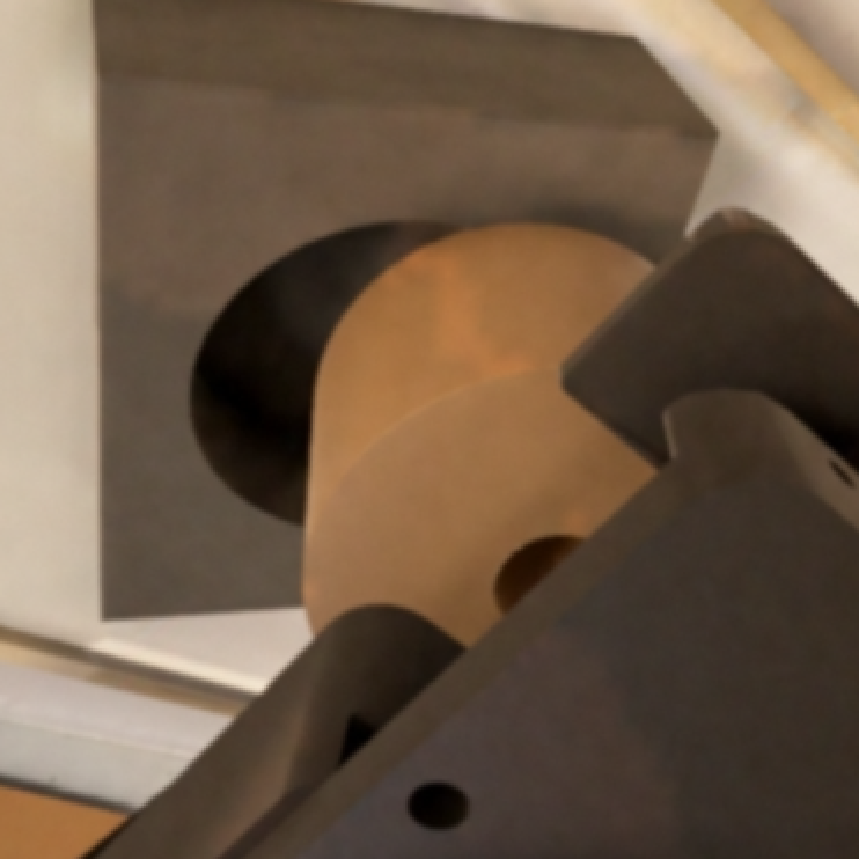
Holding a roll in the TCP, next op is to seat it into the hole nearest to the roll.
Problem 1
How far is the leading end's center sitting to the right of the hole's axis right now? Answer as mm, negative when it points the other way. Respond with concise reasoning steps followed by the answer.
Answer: Leading end at (516,410), hole at (392,392)
Gap along the axis ≈ 13.2 mm
Pushed straight in, it lands at (496,364)
Its miss has a component of 107.2 px to the right
Scale that way ≈ 5.6 px/mm
Offset = 107.2 / 5.6 = 19.1 mm
Answer: 19.1
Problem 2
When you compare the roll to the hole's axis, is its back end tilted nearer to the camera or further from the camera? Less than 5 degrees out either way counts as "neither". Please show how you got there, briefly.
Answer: Leading end at (516,410)
30 mm back along its center line: (539,511)
If it were straight, that would be at (571,532)
The difference has a component of 27.0 px nearer to the camera
At about 4.32 px/mm, that's 27.0 / 4.32 = 6.2 mm
Its back end leans asin(6.2 / 30) = 12° that way, so its leading end points further from the camera
Answer: Nearer
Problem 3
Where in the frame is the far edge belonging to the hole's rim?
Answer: (446,515)
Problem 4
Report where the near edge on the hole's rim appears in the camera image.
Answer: (323,236)
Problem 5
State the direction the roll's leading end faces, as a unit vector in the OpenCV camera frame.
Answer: [-0.13, -0.54, 0.83]
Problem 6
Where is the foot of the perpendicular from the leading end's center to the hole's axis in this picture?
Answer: (408,440)
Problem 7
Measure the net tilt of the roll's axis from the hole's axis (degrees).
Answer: 14
